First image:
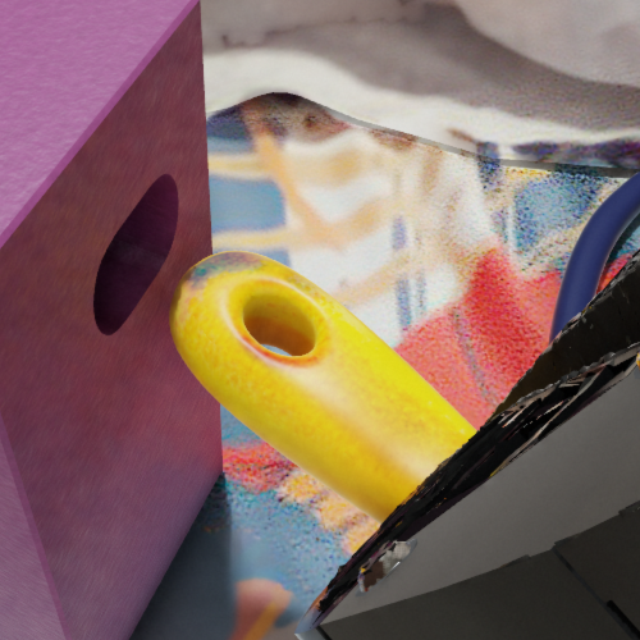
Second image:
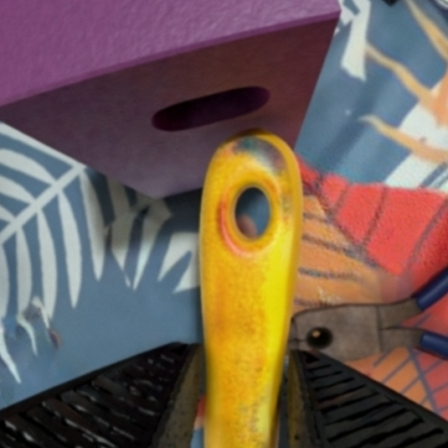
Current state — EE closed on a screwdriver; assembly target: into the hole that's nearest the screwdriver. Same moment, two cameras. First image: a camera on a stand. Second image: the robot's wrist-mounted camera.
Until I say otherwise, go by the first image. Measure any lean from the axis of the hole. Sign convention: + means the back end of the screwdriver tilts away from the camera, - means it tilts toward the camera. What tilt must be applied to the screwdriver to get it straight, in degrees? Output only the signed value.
+7
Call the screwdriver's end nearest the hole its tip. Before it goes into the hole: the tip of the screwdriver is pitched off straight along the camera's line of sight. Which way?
Away from the lens
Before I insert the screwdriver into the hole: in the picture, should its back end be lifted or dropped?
Lifted
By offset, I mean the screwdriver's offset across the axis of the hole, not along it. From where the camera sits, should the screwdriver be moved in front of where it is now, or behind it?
in front
